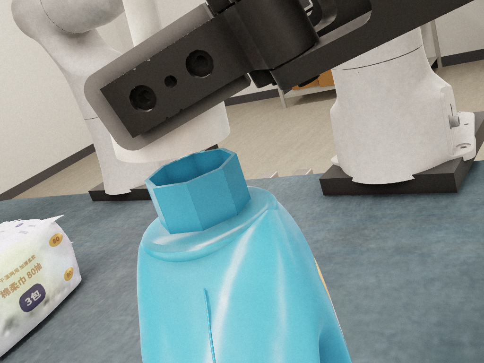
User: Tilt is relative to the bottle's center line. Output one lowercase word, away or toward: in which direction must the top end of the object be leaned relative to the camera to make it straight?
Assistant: away

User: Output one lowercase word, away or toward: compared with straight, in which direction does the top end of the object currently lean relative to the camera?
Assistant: toward

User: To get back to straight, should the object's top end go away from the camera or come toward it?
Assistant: Away

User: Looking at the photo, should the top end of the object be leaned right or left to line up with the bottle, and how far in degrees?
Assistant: Left, 6°

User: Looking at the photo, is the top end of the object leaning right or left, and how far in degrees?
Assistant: Right, 6°

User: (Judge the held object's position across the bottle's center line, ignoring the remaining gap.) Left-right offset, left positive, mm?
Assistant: 2.1 mm
